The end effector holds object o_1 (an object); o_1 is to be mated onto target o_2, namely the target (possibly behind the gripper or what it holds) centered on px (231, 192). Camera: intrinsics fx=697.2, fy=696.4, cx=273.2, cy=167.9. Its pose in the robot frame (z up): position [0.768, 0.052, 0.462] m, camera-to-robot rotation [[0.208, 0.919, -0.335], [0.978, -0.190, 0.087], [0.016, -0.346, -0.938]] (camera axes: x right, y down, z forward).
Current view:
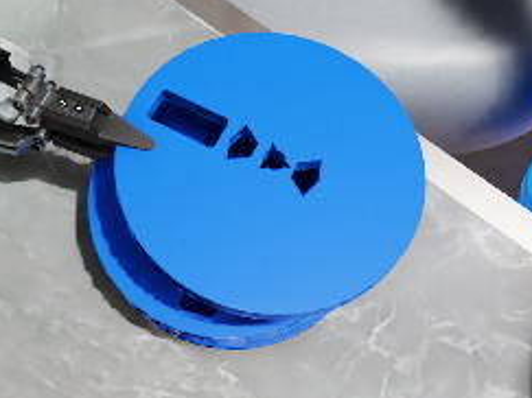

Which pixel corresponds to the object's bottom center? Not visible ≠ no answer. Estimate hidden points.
(271, 168)
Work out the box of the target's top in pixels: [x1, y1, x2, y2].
[87, 66, 373, 338]
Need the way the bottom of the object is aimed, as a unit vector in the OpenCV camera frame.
[-0.13, 0.44, 0.89]
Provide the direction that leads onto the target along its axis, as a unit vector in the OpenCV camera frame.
[-0.02, 0.35, 0.94]
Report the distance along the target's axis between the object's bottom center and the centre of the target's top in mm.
Unclear from this far: probably 23 to 68 mm. A closer look would help.
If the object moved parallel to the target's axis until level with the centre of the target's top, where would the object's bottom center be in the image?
(270, 186)
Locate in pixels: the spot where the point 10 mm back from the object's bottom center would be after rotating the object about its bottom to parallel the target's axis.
(271, 162)
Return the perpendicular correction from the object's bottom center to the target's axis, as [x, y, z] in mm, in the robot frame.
[-1.0, -25.0, 0.0]
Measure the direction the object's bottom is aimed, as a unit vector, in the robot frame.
[0.08, -0.13, -0.99]
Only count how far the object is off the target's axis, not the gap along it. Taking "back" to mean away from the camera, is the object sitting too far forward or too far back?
too far back
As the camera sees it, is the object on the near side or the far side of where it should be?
the far side
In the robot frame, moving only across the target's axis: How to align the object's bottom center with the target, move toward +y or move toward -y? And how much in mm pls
-y, 25.0 mm
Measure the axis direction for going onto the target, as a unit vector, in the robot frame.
[0.00, 0.00, -1.00]
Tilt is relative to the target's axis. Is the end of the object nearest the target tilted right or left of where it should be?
left
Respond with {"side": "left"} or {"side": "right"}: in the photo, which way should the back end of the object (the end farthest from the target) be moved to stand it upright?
{"side": "left"}
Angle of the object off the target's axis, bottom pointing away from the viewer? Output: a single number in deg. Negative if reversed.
-5
